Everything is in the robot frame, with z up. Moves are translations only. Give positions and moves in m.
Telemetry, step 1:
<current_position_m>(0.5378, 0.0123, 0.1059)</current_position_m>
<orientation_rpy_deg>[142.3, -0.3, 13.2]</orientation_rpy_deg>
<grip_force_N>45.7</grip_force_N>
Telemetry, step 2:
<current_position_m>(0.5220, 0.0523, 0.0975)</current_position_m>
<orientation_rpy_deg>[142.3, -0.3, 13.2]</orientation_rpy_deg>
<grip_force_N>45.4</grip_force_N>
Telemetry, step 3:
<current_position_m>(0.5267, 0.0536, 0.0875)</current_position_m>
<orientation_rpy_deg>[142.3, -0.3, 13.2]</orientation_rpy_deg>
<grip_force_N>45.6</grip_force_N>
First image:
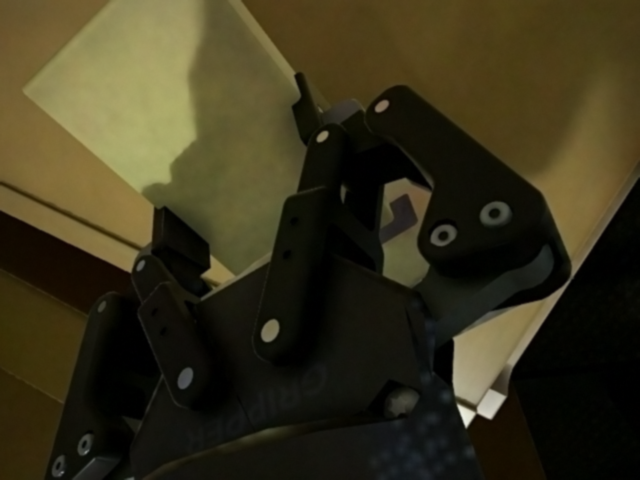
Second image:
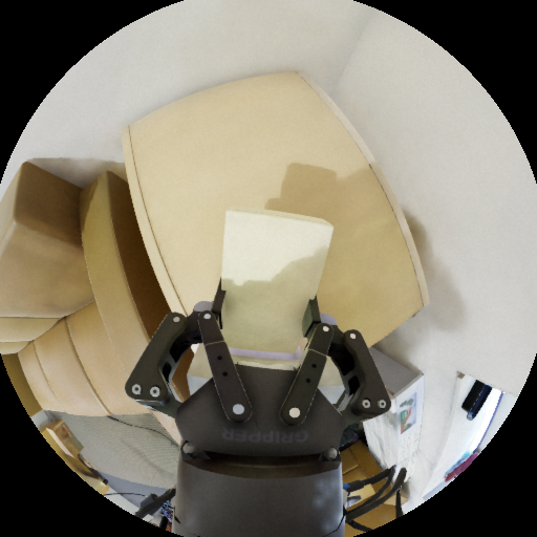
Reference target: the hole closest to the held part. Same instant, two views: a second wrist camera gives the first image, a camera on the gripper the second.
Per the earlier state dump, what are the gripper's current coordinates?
(0.5267, 0.0536, 0.0875)
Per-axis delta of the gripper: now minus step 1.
(-0.0111, 0.0413, -0.0184)
